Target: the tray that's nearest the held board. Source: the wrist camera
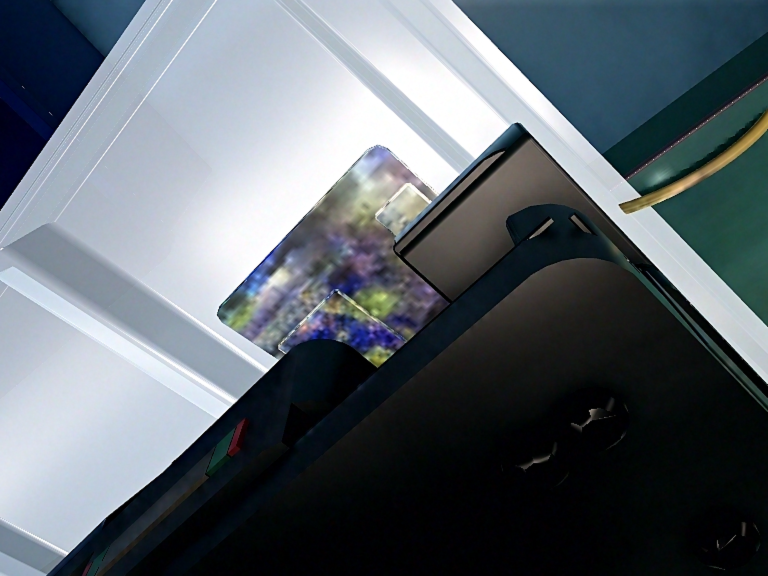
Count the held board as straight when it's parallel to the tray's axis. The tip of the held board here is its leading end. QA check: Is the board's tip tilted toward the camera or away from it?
The tip is tilted 5° toward the camera.
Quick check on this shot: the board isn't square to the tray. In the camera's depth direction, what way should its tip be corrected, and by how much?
Away from the camera, 5°
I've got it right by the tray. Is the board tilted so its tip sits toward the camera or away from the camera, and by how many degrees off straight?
Tip toward the camera, 5°
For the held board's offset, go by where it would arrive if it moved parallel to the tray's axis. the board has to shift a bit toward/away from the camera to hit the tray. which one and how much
away, 7.8 mm
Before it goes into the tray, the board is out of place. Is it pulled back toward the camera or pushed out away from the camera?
Pulled back
